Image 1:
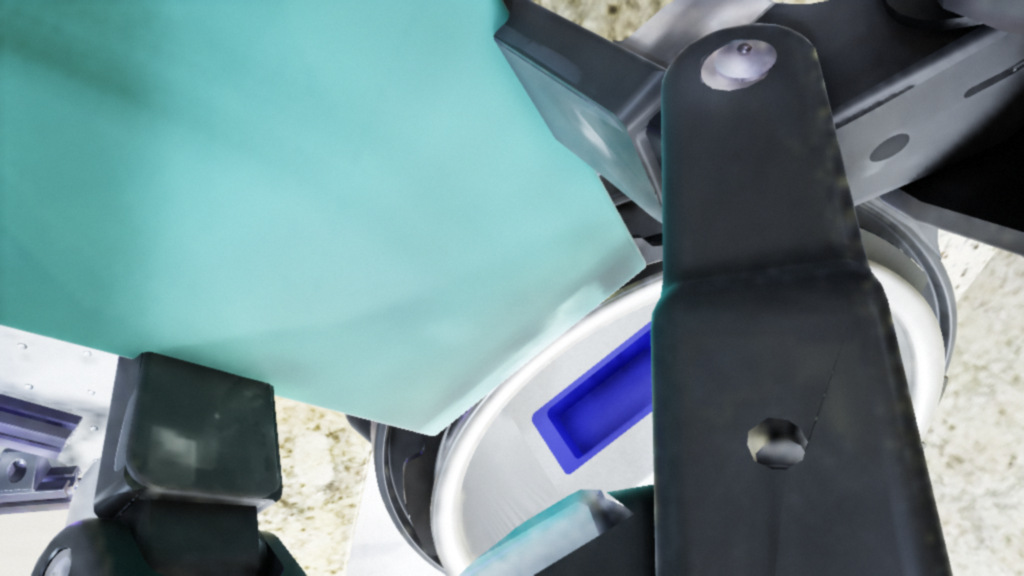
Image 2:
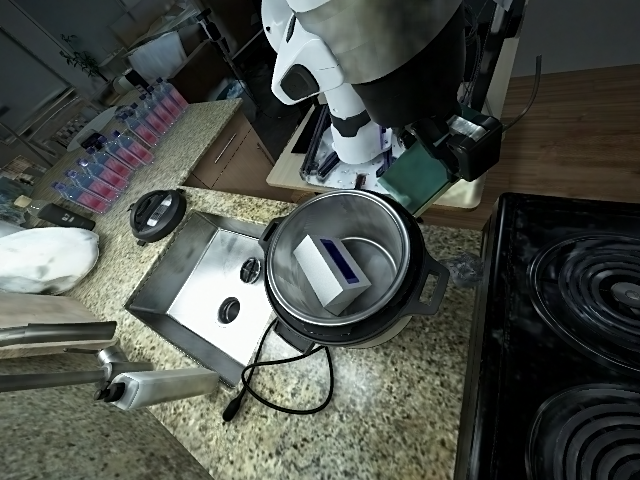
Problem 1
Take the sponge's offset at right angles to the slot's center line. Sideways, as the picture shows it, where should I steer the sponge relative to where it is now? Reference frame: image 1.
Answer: Further right

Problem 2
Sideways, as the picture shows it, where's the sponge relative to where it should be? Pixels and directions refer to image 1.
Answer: Too far left

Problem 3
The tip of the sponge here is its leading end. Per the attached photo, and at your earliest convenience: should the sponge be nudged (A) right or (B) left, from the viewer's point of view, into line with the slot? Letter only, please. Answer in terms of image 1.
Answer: A

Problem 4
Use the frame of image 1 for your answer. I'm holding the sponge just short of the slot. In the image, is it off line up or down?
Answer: down

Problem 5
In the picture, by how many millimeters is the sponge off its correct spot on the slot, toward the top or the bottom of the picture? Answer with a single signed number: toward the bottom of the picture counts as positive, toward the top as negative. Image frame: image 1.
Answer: +3.2 mm

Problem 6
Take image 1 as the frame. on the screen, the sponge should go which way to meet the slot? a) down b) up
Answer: b

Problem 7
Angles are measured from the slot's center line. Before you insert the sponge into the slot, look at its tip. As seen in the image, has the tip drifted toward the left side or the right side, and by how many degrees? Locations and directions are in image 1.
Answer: The right side, 3.2 degrees

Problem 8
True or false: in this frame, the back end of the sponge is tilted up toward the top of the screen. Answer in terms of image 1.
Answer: True
